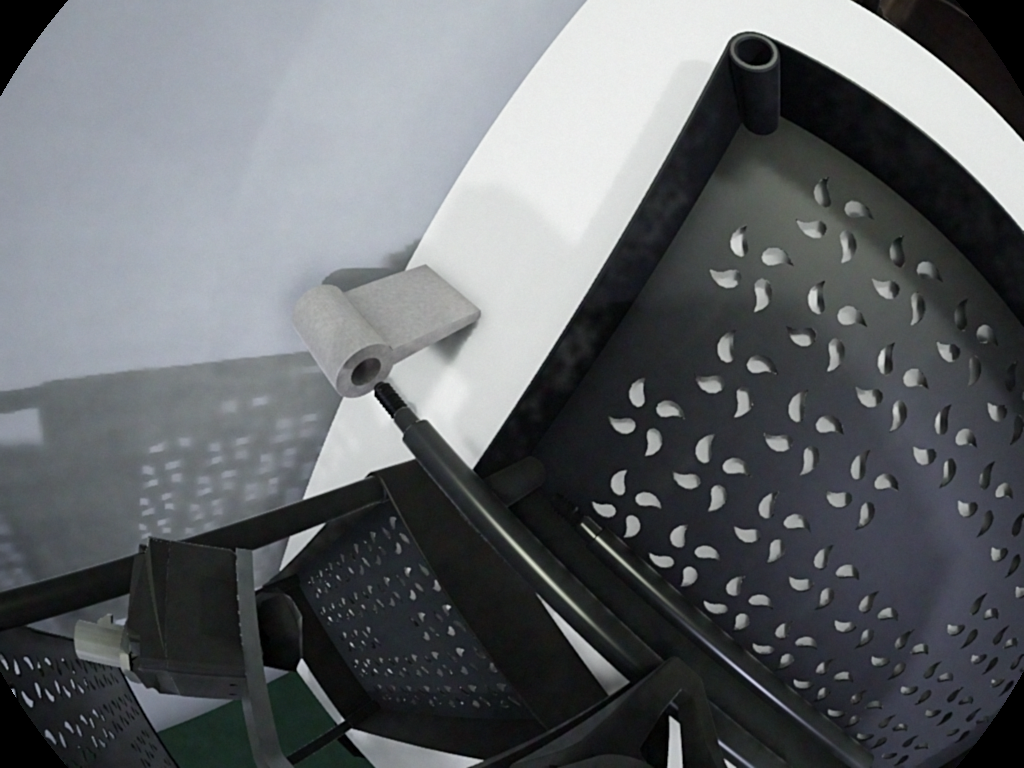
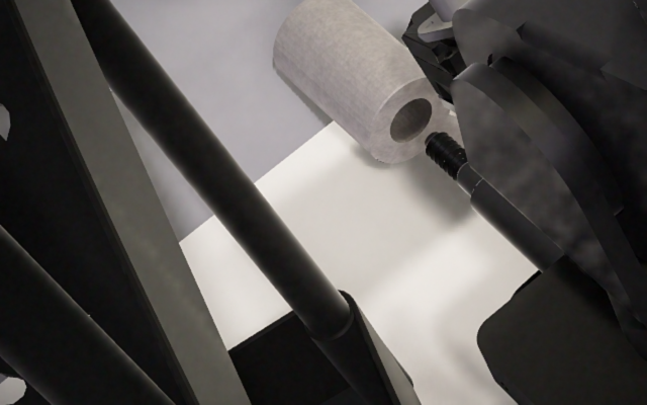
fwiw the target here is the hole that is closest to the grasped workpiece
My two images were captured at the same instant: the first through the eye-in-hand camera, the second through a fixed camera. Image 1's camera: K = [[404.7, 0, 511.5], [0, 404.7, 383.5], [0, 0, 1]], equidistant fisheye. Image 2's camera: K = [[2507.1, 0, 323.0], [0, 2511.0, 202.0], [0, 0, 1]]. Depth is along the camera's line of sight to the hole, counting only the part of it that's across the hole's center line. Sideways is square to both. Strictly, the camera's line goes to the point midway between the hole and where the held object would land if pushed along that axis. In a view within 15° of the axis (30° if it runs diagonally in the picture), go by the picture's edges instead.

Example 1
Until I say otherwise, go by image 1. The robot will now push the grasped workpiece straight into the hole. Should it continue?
Yes. It's lined up and straight, so push it straight in.
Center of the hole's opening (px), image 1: (366, 372)
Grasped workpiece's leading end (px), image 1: (379, 386)
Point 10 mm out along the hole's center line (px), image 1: (378, 387)
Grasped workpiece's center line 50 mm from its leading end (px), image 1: (457, 480)
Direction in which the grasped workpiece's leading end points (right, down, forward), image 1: [-0.67, -0.65, 0.36]
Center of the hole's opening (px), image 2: (411, 120)
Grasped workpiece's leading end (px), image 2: (432, 139)
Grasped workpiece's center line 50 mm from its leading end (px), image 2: (546, 243)
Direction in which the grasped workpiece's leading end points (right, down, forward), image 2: [-0.57, -0.56, 0.61]
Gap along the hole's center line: 9 mm
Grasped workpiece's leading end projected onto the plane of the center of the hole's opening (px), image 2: (411, 121)
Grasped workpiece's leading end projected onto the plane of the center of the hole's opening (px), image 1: (367, 371)
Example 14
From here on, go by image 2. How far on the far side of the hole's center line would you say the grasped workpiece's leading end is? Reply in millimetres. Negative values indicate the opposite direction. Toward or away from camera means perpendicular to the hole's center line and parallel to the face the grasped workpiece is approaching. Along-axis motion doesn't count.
1
